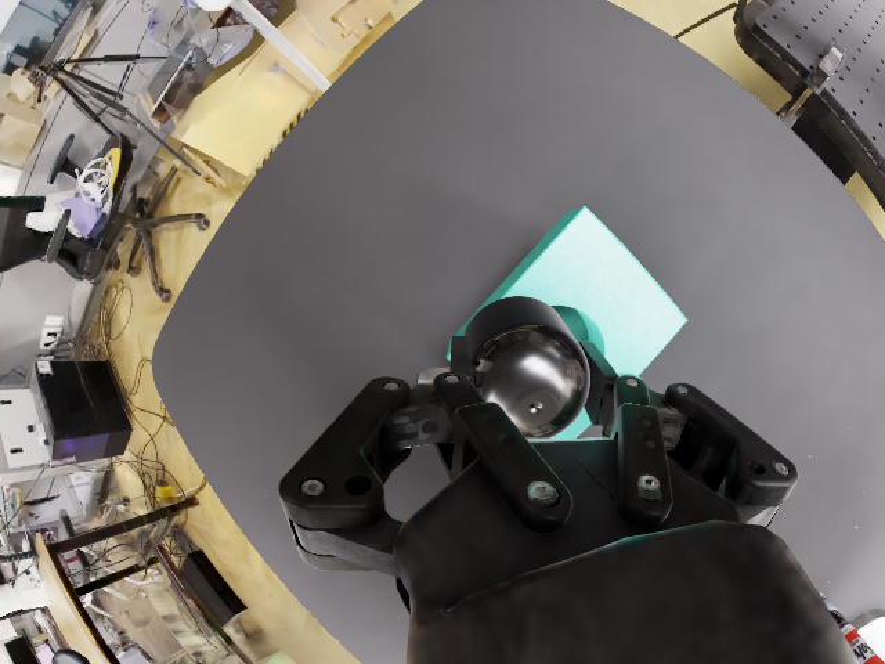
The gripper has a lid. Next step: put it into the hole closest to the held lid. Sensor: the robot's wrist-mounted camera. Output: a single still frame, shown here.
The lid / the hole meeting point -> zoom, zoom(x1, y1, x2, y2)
zoom(340, 190, 640, 490)
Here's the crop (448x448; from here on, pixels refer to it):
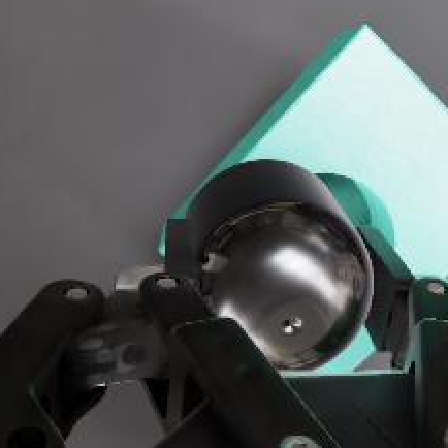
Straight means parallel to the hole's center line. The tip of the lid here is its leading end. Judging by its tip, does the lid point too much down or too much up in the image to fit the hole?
up
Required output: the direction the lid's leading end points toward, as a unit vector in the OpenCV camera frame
[0.03, -0.38, 0.93]
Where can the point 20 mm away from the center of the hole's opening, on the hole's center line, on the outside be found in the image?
(335, 268)
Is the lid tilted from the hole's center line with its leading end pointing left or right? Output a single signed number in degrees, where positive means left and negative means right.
3
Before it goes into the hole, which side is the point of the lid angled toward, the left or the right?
It's angled toward the left.
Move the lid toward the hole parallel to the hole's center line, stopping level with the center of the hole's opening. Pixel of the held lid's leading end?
(260, 232)
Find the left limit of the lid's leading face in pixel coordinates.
(181, 236)
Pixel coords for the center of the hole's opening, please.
(322, 251)
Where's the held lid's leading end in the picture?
(262, 236)
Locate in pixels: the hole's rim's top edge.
(326, 173)
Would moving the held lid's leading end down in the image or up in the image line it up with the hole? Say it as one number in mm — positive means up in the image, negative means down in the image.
-6.3
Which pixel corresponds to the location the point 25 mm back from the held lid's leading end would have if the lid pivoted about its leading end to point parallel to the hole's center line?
(271, 258)
